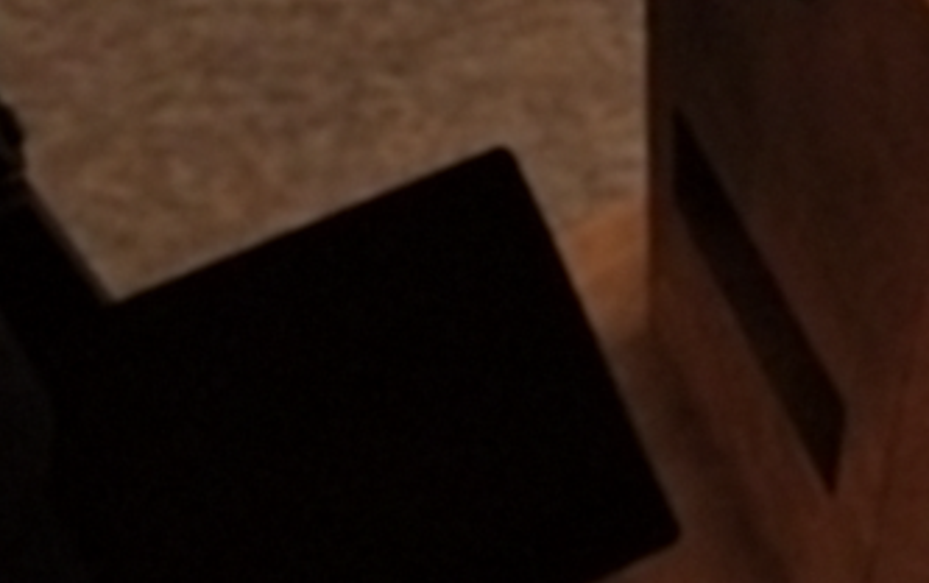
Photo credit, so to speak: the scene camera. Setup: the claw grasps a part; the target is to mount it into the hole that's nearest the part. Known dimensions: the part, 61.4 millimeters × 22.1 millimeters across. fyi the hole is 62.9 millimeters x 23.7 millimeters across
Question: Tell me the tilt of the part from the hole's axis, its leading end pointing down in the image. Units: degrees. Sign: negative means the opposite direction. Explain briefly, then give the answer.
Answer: Leading end at [594, 333]
50 mm back along its center line: [240, 489]
If it were straight, that would be at [212, 448]
The difference has a component of 48.0 px down in the image
At about 7.67 px/mm, that's 48.0 / 7.67 = 6.3 mm
Its rear end leans asin(6.3 / 50) = 7° that way, so its leading end points up in the image
=> -7
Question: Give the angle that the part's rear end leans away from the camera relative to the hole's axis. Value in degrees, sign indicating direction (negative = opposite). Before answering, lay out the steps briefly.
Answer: If it were straight, the part would be seen about 79° from end-on
It's seen about 91° from end-on
Its rear end leans 91 - 79 = 12° away from the camera, so its leading end points towards the camera
=> 12
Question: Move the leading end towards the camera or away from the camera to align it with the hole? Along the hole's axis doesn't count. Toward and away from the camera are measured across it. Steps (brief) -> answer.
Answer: Leading end at [594, 333], hole at [751, 295]
Gap along the axis ≈ 24.7 mm
Pushed straight in, it lands at [757, 283]
Its miss has a component of 9.3 px towards the camera
Scale that way ≈ 1.9 px/mm
Offset = 9.3 / 1.9 = 4.9 mm
=> Away
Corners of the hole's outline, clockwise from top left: [674, 99], [847, 408], [834, 503], [673, 203]
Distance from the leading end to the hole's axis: 5.1 mm
